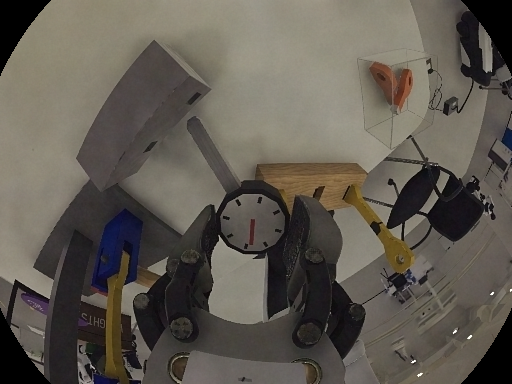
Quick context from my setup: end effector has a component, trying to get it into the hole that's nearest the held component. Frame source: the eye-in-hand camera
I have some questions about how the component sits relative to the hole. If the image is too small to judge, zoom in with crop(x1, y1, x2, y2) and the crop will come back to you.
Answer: crop(150, 70, 250, 170)
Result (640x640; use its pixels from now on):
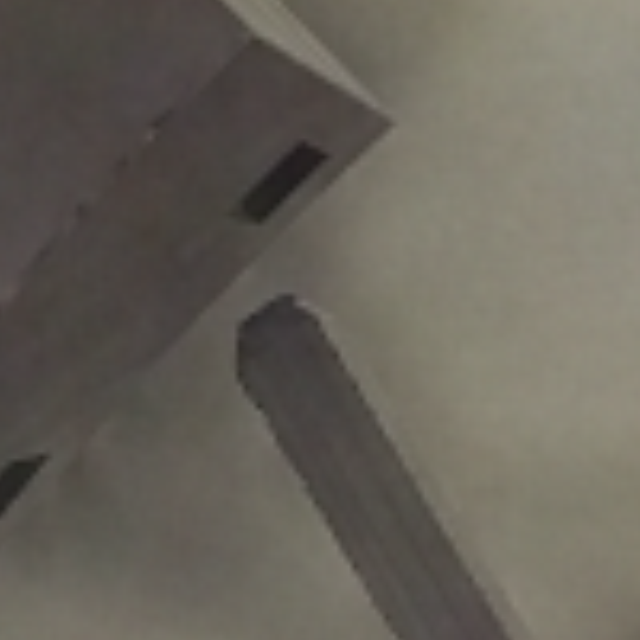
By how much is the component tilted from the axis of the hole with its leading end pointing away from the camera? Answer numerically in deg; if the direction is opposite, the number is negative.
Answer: 1
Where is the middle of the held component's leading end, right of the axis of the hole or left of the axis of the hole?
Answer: left
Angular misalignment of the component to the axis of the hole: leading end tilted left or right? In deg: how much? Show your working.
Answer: Leading end at [268, 310]
30 mm back along its center line: [431, 580]
If it were straight, that would be at [480, 543]
The difference has a component of 60.8 px left
At about 10.79 px/mm, that's 60.8 / 10.79 = 5.6 mm
Its tail end leans asin(5.6 / 30) = 11° that way, so its leading end points right
=> right, 11 deg
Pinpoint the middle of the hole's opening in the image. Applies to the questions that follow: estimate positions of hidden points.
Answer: [279, 184]
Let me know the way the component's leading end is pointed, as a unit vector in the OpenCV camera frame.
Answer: [-0.50, -0.83, -0.25]
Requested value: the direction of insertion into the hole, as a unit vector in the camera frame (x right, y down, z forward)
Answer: [-0.65, -0.71, -0.26]
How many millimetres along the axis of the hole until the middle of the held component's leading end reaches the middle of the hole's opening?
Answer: 8.0 mm
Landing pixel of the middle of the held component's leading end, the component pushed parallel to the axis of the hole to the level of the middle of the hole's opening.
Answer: [214, 251]
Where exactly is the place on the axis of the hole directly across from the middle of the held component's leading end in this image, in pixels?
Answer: [334, 244]
